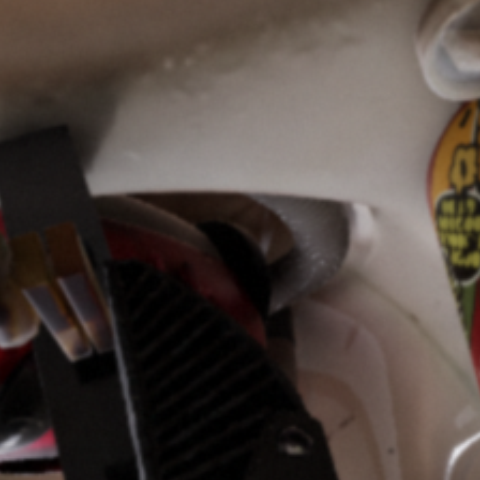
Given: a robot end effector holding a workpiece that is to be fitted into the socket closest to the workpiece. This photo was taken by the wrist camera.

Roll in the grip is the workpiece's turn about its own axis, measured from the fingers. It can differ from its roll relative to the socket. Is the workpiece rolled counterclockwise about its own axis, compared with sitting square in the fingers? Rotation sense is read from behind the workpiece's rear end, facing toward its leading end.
yes
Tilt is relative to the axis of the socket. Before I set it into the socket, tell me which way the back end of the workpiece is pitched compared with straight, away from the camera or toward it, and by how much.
Toward the camera by 17.2°
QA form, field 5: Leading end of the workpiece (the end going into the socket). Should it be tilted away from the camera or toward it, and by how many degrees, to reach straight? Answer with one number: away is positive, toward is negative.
-17.2°
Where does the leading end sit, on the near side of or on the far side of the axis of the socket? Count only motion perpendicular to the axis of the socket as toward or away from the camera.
near side
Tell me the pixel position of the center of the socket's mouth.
(99, 358)
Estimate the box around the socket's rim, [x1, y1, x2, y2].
[69, 333, 130, 385]
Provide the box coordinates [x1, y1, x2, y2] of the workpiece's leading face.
[60, 309, 120, 362]
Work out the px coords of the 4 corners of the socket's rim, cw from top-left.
(69, 348), (118, 333), (130, 369), (79, 385)
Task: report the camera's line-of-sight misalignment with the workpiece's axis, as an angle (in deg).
17.5
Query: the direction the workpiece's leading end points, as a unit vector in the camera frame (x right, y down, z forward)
[0.11, 0.31, 0.94]
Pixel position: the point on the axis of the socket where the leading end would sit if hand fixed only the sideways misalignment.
(88, 328)
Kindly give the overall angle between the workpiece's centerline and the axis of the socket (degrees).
17.4
